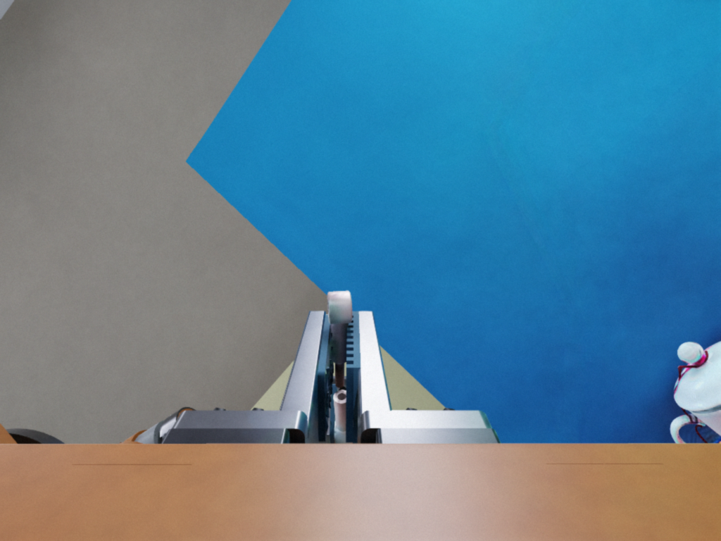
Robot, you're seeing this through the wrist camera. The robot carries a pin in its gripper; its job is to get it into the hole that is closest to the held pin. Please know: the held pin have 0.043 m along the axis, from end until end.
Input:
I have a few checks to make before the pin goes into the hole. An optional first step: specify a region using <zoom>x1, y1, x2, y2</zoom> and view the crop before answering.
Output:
<zoom>270, 320, 390, 440</zoom>
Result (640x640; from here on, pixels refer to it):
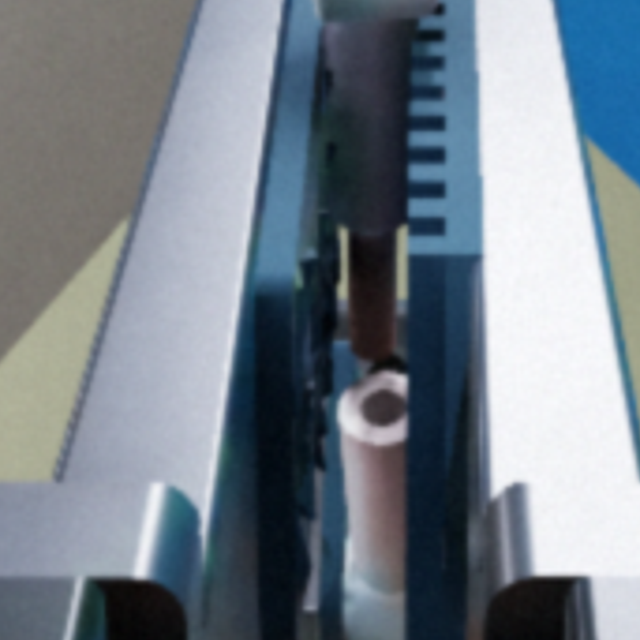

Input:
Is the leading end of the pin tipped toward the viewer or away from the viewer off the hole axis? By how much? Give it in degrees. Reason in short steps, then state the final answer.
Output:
If it were straight, the pin would be seen about 38° from end-on
It's seen about 40° from end-on
Its rear end leans 40 - 38 = 2° away from the viewer, so its leading end points toward the viewer
So: Toward, 2 degrees

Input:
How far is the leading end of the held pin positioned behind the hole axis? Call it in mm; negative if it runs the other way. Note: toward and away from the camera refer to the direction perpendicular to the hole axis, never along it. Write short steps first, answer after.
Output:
Leading end at (372,346), hole at (383,409)
Gap along the axis ≈ 9.4 mm
Pushed straight in, it lands at (371,428)
Its miss has a component of 19.7 px toward the viewer
Scale that way ≈ 11.69 px/mm
Offset = 19.7 / 11.69 = 1.7 mm
So: -1.7

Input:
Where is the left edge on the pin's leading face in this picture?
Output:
(348,346)

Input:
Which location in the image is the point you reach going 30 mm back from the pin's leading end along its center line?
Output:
(371,28)

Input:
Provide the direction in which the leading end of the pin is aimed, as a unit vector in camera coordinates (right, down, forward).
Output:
[-0.02, 0.80, 0.60]
